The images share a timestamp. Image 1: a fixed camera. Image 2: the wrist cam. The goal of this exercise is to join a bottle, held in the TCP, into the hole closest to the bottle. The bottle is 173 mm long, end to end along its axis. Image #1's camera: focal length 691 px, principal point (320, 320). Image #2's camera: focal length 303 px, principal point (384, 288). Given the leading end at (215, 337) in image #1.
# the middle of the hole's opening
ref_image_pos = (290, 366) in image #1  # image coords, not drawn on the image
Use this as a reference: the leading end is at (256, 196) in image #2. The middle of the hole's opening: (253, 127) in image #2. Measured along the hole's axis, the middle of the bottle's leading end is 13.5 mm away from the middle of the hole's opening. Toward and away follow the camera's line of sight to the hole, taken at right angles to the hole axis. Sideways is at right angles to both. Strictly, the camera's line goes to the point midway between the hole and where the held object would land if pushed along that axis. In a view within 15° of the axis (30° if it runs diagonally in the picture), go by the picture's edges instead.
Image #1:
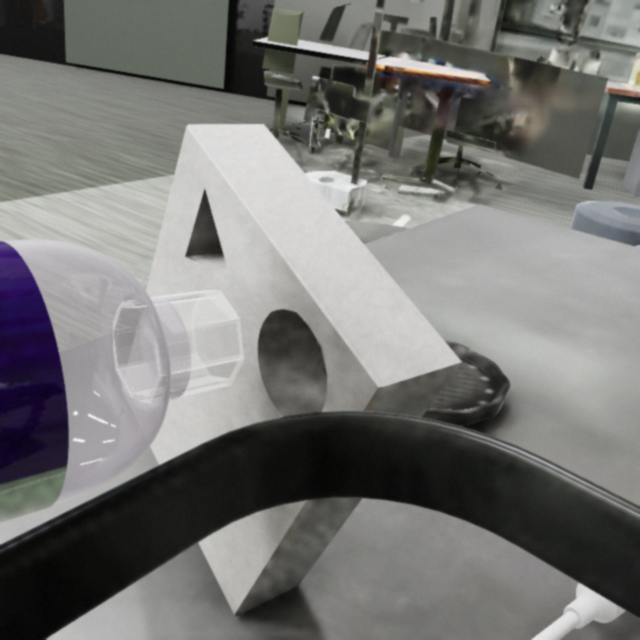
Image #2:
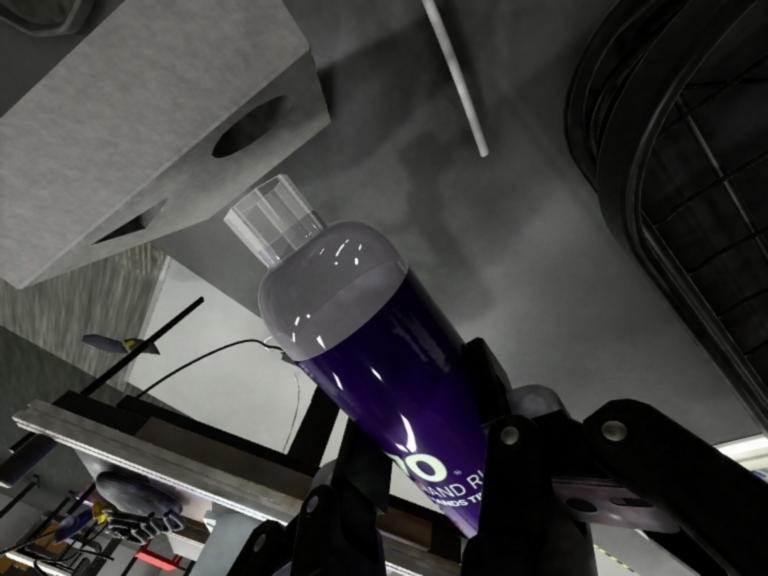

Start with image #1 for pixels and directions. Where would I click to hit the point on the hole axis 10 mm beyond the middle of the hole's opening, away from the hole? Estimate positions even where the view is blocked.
(251, 376)
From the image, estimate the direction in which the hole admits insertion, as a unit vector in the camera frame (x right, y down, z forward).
[0.79, -0.17, 0.59]
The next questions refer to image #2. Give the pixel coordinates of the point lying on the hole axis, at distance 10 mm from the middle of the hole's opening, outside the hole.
(279, 161)
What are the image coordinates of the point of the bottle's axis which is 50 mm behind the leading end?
(363, 324)
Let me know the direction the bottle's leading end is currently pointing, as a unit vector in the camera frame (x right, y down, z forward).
[-0.58, -0.75, -0.30]
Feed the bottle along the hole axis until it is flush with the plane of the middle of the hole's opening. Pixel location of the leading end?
(219, 153)
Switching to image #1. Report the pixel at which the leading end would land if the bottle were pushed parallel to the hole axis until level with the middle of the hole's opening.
(267, 326)
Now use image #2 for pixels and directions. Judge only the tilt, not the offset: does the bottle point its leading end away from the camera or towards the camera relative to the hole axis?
Away
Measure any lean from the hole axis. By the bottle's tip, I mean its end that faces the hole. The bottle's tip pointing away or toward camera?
away
